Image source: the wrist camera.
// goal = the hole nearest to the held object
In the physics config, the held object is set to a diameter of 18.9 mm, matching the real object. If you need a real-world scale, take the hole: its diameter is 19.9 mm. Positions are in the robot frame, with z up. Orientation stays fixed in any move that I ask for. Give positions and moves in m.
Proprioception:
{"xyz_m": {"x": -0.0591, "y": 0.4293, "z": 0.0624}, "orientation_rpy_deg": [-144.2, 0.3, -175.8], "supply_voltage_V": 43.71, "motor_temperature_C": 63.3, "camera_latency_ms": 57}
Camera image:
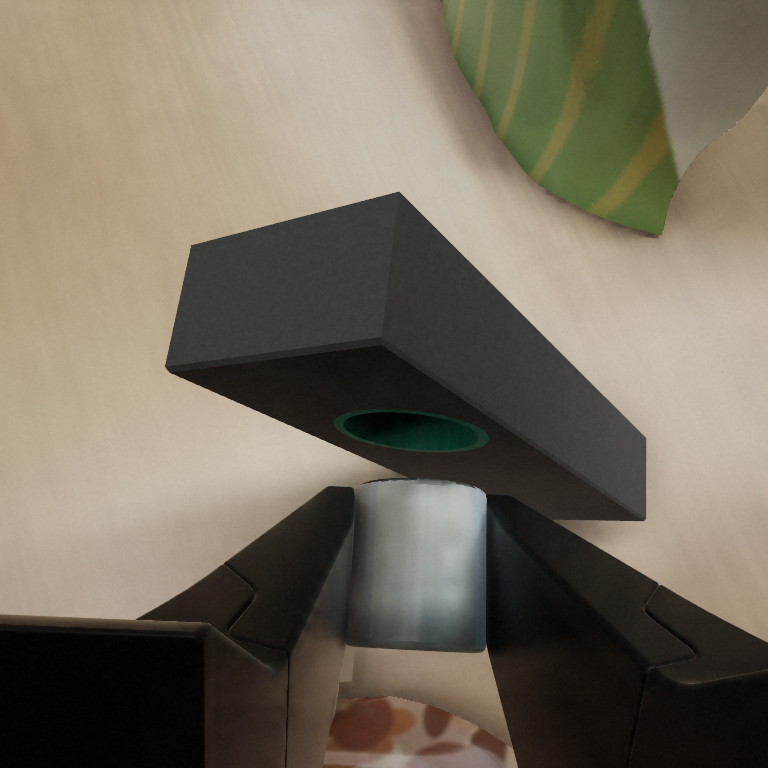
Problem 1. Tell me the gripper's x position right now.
-0.0591 m
